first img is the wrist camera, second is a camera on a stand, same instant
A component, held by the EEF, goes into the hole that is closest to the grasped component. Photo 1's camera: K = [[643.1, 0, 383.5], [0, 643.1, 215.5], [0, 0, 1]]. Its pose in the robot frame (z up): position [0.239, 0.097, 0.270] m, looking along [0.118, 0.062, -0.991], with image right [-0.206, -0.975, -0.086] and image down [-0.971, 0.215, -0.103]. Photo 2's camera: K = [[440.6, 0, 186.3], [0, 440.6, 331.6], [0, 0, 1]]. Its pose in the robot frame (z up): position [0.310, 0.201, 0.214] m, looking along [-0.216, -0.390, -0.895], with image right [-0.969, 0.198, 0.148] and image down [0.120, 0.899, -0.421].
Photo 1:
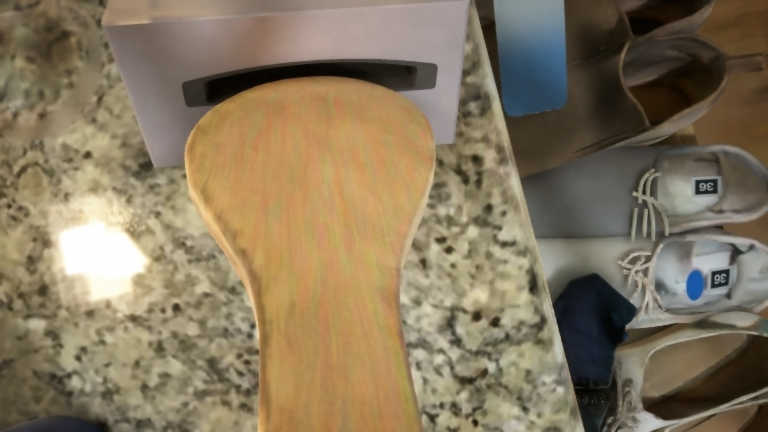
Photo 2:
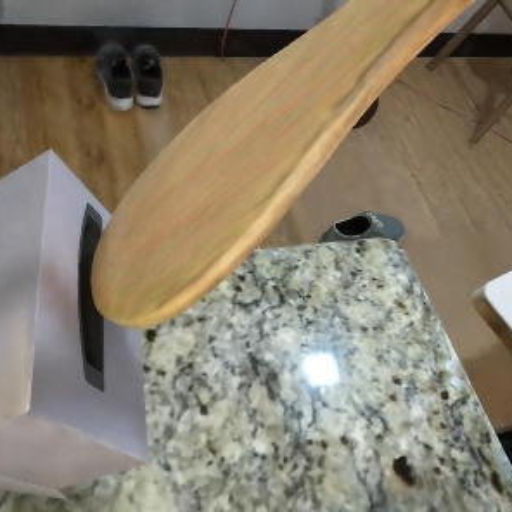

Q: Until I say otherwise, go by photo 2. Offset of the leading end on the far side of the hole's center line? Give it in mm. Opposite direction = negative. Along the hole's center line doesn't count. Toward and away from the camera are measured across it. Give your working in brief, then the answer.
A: Photo 2: leading end at [95, 284], hole at [90, 282]
Photo 1: leading end at [305, 83], hole at [311, 79]
Let g be the gap along the axis, d the offset away from photo 2's camera, and s the offset downward in photo 2
s ≈ 1.0 mm
In photo 2 it looks 1.1 mm out along the axis: 0.88 g + 0.47 d = 1.1
In photo 1 it looks -1.9 mm across the axis (right is positive): 0.74 d - 0.67 s = -1.9
Solving: g = 2.1 mm, d = -1.7 mm
Answer: -1.7

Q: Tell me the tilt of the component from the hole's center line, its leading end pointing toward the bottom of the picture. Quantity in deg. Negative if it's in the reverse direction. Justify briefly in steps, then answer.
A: Leading end at [95, 284]
50 mm back along its center line: [205, 190]
If it were straight, that would be at [232, 221]
The difference has a component of 38.2 px toward the top of the picture
At about 3.58 px/mm, that's 38.2 / 3.58 = 10.7 mm
Its rear end leans asin(10.7 / 50) = 12° that way, so its leading end points toward the bottom of the picture
Answer: 12

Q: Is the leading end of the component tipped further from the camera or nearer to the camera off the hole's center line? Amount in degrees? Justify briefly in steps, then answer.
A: If it were straight, the component would be seen about 62° from end-on
It's seen about 52° from end-on
Its rear end leans 62 - 52 = 10° nearer to the camera, so its leading end points further from the camera
Answer: Further, 10°

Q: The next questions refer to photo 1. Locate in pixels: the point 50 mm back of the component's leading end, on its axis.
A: [310, 157]

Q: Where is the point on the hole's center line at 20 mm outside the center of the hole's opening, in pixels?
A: [314, 122]

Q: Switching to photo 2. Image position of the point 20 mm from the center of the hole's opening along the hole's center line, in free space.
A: [140, 259]

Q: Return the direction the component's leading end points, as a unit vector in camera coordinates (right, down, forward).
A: [-0.72, 0.46, 0.53]

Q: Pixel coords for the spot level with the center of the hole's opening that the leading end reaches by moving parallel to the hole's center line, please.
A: [90, 286]

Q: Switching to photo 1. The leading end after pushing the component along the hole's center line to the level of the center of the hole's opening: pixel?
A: [305, 79]
